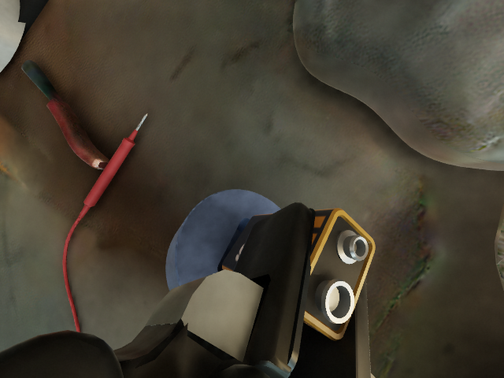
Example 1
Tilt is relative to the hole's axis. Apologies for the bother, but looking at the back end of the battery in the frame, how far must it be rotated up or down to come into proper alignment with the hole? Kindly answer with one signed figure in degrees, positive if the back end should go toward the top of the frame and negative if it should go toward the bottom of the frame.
+15°
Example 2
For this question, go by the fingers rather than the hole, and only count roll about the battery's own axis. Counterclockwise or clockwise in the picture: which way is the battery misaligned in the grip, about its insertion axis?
counterclockwise
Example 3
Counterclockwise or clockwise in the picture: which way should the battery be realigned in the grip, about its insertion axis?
clockwise
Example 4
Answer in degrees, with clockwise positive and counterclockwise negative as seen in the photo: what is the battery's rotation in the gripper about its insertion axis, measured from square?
-2°
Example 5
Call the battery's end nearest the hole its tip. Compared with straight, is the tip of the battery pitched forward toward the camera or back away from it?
The tip is pitched back away from the camera.
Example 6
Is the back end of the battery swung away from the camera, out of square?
No
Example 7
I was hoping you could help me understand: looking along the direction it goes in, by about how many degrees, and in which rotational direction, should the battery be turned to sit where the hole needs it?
3° counterclockwise
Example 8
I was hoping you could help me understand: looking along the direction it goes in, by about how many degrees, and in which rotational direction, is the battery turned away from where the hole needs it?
3° clockwise
